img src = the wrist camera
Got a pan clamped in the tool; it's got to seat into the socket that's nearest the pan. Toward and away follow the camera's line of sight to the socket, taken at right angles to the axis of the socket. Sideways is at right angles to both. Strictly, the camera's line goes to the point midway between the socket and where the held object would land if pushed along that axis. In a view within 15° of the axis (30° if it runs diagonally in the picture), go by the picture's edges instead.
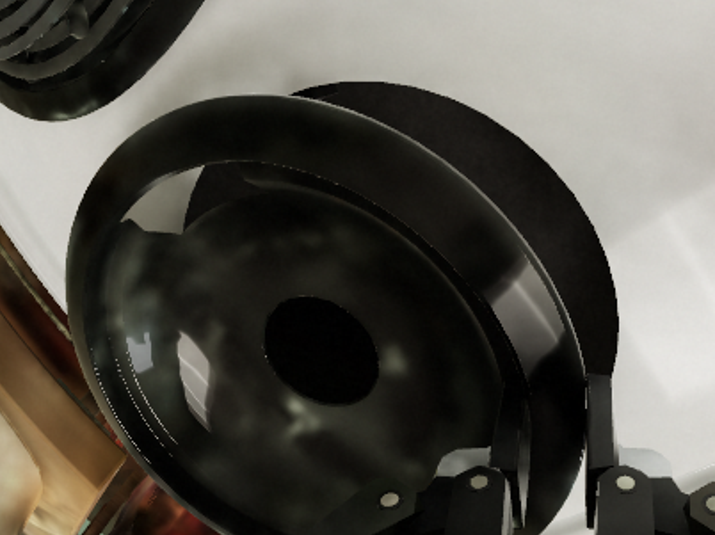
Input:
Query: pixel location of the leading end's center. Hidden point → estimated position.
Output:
(320, 351)
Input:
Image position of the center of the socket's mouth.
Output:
(373, 327)
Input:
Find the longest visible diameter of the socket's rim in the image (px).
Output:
462 px
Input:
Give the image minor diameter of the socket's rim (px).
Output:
376 px
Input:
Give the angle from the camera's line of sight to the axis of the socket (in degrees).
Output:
40 degrees
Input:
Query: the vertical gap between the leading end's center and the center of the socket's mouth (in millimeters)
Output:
11.4 mm
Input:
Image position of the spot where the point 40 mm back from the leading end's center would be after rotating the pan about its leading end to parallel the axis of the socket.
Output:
(267, 422)
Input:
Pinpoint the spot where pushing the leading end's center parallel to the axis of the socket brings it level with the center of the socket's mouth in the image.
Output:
(333, 335)
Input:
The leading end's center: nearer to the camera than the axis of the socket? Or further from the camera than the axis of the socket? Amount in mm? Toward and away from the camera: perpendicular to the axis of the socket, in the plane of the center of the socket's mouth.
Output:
further, 15.8 mm
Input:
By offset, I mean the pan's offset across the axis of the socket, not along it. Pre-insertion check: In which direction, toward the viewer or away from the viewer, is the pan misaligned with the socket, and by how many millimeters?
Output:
Away from the viewer, 15.8 mm
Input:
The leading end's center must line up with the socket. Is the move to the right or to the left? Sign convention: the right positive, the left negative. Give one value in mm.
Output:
10.3
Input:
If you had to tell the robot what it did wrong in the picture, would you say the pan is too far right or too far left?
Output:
I'd say it's too far left.
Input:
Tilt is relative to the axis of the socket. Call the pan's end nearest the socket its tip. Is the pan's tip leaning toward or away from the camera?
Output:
It's leaning away from the camera.
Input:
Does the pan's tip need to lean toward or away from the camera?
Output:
It needs to lean toward the camera.
